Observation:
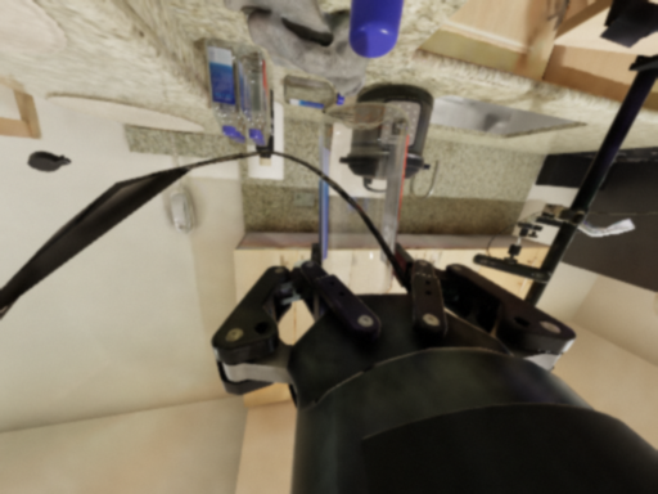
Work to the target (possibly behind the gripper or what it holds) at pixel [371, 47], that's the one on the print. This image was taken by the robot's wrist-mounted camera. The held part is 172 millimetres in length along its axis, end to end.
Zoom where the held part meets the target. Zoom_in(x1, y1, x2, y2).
zoom_in(230, 0, 510, 280)
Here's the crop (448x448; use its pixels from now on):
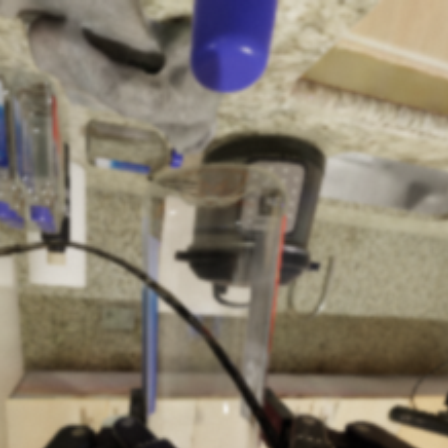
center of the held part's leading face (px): (211, 184)
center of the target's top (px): (226, 75)
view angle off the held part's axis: 72°
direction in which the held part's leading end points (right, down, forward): [0.01, -0.96, -0.28]
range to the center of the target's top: 18.0 cm
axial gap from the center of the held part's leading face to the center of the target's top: 36.2 mm
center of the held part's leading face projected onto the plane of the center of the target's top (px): (223, 82)
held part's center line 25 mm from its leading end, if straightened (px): (204, 245)
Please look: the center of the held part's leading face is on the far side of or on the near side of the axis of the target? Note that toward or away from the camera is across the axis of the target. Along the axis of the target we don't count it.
far side
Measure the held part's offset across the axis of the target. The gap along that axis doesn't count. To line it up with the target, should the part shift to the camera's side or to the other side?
the camera's side
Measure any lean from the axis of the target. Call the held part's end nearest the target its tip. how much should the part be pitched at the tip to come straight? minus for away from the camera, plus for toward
+3°
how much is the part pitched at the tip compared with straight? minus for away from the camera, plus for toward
-3°
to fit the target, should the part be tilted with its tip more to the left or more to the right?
right
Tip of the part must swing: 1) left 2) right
2
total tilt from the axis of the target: 5°
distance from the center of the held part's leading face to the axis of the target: 4.3 mm
